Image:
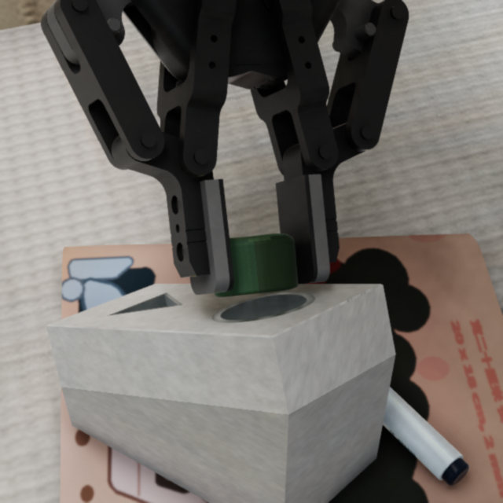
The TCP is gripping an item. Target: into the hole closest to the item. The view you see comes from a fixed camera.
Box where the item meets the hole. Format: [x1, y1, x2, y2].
[180, 190, 340, 350]
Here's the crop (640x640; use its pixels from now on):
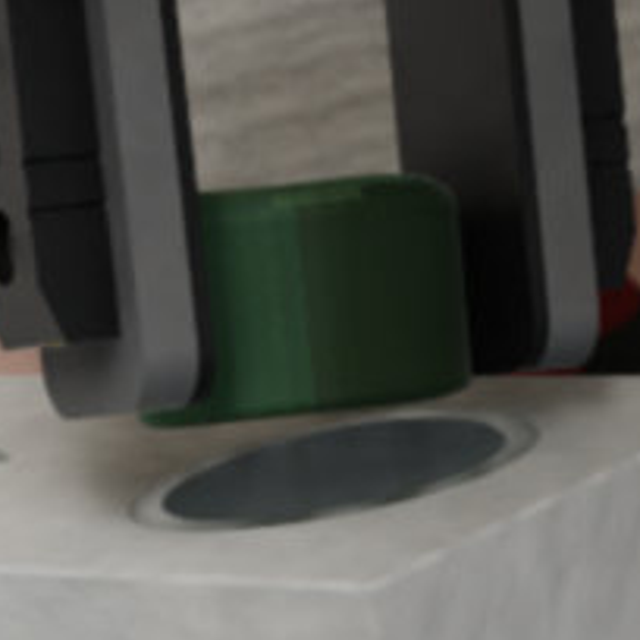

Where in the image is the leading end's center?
[309, 412]

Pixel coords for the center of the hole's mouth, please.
[335, 467]

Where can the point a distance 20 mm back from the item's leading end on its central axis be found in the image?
[285, 186]

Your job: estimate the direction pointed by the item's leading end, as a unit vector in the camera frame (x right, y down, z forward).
[0.10, 0.99, -0.02]

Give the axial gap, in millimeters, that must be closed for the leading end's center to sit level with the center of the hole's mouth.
5.1 mm

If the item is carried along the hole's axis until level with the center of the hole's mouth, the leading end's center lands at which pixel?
[320, 468]

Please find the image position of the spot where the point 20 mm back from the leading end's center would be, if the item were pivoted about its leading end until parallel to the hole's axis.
[264, 192]

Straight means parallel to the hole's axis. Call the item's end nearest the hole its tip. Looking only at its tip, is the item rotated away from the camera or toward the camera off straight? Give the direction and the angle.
Toward the camera, 11°

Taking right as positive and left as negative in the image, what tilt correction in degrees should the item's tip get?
6°
